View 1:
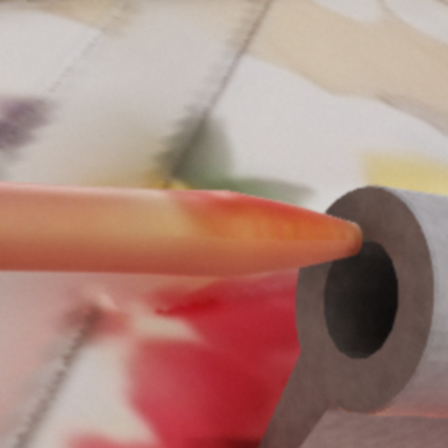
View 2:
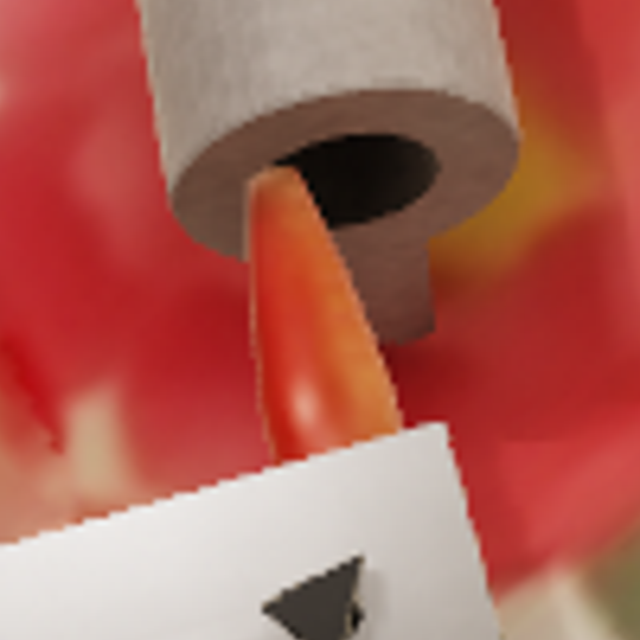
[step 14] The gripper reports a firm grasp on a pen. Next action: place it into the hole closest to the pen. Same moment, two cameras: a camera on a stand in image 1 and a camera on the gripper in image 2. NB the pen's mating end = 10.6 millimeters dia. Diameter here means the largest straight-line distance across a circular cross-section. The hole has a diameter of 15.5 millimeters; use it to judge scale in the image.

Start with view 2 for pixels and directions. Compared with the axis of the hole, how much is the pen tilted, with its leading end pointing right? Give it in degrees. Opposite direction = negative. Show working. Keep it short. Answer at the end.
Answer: Leading end at [273, 181]
10 mm back along its center line: [300, 291]
If it were straight, that would be at [292, 292]
The difference has a component of 8.4 px right
At about 12.5 px/mm, that's 8.4 / 12.5 = 0.7 mm
Its tail end leans asin(0.7 / 10) = 4° that way, so its leading end points left
So: -4
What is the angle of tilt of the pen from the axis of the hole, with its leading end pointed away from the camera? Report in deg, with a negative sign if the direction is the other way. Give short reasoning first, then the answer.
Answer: Leading end at [273, 181]
10 mm back along its center line: [300, 291]
If it were straight, that would be at [292, 292]
The difference has a component of 1.6 px away from the camera
At about 5.52 px/mm, that's 1.6 / 5.52 = 0.3 mm
Its tail end leans asin(0.3 / 10) = 2° that way, so its leading end points toward the camera
So: -2
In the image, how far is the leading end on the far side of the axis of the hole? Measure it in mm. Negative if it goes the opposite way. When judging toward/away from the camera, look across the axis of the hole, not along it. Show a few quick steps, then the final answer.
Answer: View 2: leading end at [273, 181], hole at [346, 182]
View 1: leading end at [352, 239], hole at [359, 298]
Let g be the gap along the axis, d the offset away from view 2's camera, and s the offset to the right in view 2
s ≈ -5.9 mm
In view 2 it looks -1.2 mm out along the axis: 0.88 g + 0.47 d + 0.01 s = -1.2
In view 1 it looks -7.5 mm across the axis (down is positive): 0.72 d + 0.69 s = -7.5
Solving: g = 1.2 mm, d = -4.8 mm
So: -4.8
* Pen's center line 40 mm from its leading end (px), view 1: [75, 229]
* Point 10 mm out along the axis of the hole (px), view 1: [296, 292]
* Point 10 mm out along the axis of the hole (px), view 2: [365, 290]
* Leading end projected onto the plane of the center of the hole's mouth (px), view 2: [271, 167]
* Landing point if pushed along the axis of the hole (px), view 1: [359, 240]
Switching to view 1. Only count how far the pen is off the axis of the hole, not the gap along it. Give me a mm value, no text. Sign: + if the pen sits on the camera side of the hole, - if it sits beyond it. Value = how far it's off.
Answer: -1.1
